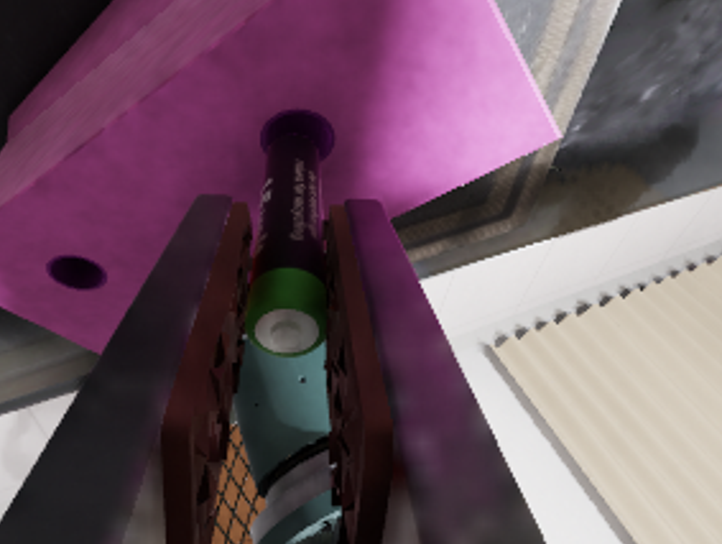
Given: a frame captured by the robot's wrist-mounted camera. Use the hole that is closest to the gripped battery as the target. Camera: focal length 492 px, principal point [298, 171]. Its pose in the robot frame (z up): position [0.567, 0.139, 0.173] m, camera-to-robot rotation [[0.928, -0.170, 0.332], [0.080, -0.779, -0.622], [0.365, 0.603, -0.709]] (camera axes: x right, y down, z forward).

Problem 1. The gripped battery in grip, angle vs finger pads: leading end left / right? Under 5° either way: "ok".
ok
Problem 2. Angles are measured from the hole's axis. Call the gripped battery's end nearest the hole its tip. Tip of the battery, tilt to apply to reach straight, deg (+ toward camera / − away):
11°
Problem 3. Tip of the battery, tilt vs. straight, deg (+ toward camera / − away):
-11°
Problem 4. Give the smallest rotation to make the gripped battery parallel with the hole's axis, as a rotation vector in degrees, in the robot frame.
[10, 2, 4]
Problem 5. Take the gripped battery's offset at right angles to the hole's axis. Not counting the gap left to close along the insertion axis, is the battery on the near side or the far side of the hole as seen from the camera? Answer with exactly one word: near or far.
far
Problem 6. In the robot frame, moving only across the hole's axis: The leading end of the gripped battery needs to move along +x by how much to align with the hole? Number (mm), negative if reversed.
0.8
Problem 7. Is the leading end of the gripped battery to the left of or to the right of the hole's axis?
left
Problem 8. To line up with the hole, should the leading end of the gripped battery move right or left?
right
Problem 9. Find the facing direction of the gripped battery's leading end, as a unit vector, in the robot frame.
[0.38, -0.13, -0.92]
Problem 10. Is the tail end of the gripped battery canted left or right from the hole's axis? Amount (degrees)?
left, 1°
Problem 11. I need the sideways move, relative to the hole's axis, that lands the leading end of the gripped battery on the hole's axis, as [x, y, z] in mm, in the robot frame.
[0.8, 1.7, 0.4]
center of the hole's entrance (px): [297, 140]
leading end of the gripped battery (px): [292, 155]
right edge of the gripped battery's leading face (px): [319, 155]
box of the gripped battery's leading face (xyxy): [266, 132, 319, 178]
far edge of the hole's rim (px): [297, 165]
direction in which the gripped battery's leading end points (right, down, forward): [0.01, -0.51, 0.86]
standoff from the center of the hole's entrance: 2.9 mm
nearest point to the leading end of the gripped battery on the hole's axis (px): [297, 149]
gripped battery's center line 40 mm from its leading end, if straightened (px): [294, 347]
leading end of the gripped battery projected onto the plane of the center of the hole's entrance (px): [292, 146]
